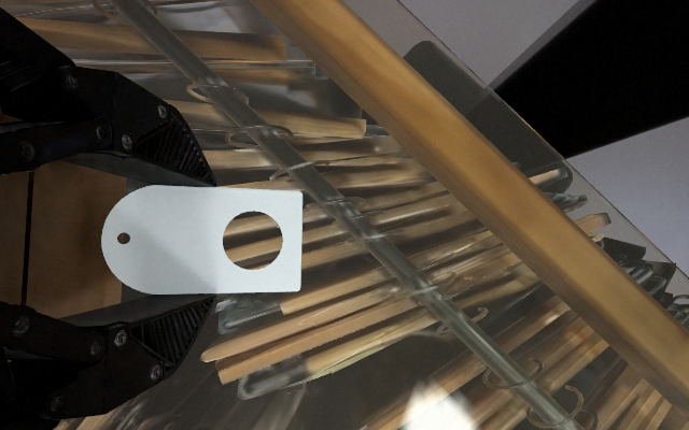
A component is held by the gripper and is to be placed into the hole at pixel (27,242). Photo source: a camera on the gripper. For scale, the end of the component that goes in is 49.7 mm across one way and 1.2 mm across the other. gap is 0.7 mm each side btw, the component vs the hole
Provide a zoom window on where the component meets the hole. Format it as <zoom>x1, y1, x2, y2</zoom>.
<zoom>0, 10, 420, 430</zoom>
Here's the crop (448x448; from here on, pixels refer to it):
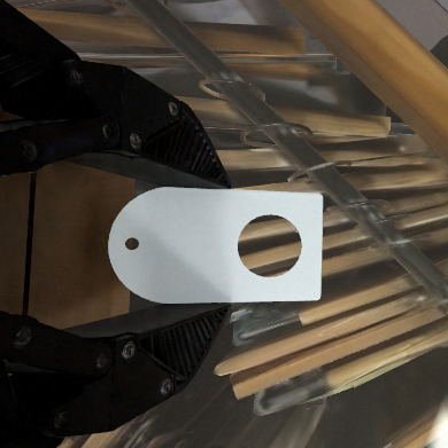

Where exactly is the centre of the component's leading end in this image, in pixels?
(108, 243)

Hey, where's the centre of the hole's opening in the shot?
(29, 248)

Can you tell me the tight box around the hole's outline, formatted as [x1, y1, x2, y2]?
[21, 171, 36, 326]

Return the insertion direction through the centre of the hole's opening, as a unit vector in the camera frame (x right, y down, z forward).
[-1.00, -0.01, -0.07]

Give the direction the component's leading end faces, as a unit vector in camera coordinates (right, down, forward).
[-0.96, -0.03, -0.29]

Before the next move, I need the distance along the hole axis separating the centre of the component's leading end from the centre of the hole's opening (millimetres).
8.7

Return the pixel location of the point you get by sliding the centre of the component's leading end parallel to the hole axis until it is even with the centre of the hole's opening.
(86, 243)

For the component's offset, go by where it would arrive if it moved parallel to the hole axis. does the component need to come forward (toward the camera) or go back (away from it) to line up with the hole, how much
forward, 32.6 mm

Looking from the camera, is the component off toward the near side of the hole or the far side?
Far side

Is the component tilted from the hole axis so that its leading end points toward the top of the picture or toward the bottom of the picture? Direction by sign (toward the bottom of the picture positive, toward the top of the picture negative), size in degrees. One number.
0

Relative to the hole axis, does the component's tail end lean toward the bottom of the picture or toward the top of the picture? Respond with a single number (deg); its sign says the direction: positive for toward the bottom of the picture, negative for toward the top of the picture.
0

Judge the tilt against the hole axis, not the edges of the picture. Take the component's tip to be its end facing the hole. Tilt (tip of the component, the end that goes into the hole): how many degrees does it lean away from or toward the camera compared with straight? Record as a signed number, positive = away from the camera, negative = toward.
-13°

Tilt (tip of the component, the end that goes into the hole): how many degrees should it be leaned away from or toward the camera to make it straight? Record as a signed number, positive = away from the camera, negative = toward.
13°

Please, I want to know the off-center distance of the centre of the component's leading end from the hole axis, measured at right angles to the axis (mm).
32.7
